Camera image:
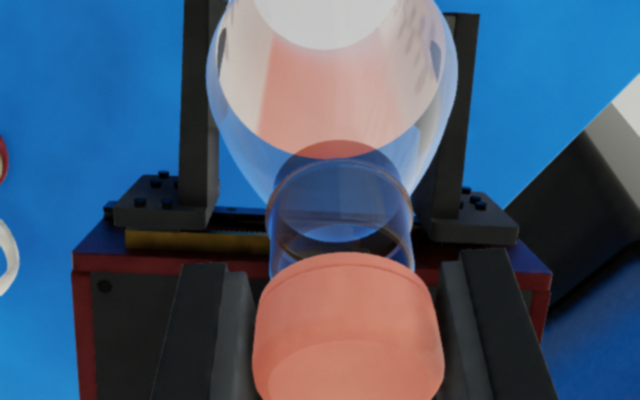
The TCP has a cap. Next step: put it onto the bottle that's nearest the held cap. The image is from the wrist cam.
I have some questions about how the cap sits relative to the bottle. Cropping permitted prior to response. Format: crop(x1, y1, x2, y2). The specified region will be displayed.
crop(190, 90, 500, 400)
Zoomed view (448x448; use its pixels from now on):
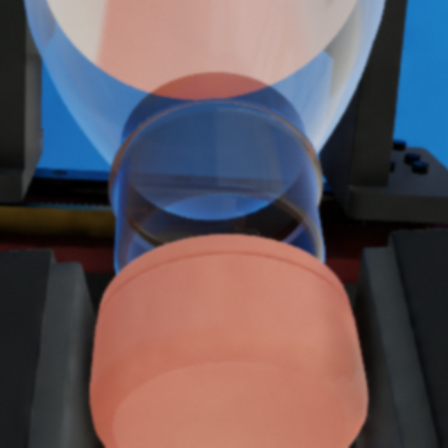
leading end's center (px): [223, 316]
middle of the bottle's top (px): [219, 264]
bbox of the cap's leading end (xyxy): [99, 230, 349, 386]
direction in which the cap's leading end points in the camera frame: [0.00, -0.66, 0.75]
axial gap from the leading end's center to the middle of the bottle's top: 4.9 mm
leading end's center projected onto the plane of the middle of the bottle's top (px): [222, 285]
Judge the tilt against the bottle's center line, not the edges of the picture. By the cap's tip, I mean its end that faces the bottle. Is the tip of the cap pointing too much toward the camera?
Yes
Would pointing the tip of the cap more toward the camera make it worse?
Yes
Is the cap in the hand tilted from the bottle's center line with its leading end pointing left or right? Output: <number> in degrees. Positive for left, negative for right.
-1
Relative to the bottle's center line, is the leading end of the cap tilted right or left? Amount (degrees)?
right, 1°
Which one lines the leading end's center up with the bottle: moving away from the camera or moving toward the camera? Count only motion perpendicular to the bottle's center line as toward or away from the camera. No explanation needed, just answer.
toward
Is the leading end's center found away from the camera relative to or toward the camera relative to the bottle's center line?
away
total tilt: 3°
